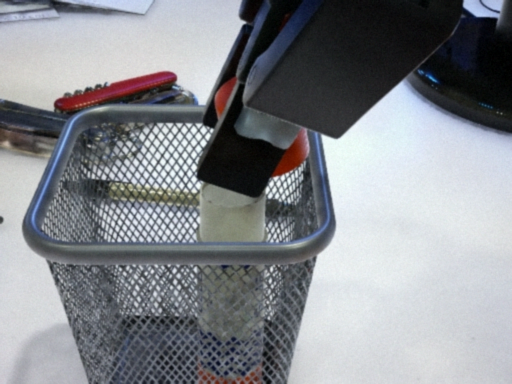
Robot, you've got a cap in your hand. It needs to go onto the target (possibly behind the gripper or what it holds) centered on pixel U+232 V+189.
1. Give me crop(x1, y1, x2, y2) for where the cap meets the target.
crop(140, 50, 400, 310)
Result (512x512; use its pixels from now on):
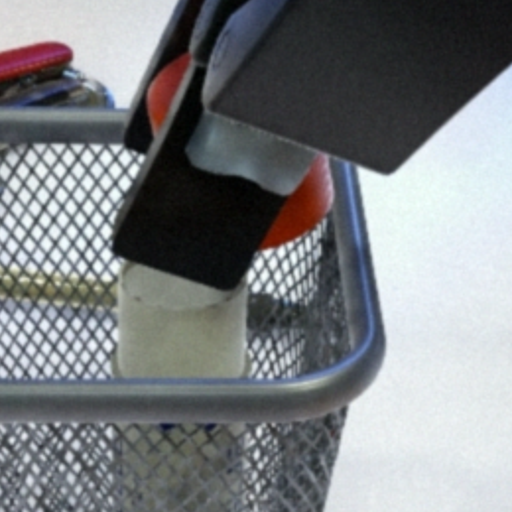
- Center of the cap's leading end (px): (253, 204)
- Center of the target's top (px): (182, 274)
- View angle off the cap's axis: 54.8°
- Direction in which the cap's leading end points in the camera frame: [0.17, 0.77, 0.61]
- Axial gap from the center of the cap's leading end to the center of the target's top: 20.9 mm
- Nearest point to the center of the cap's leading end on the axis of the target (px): (183, 172)
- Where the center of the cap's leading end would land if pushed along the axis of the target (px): (249, 308)
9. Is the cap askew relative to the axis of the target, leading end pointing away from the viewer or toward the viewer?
Away
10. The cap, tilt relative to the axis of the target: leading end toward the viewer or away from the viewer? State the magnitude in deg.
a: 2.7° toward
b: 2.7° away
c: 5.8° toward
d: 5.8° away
d
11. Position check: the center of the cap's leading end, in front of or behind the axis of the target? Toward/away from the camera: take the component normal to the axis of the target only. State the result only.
In front
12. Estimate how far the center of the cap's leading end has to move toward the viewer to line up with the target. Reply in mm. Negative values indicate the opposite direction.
-10.6
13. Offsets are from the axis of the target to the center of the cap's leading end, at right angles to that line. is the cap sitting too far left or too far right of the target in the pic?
too far right
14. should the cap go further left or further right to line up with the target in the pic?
further left
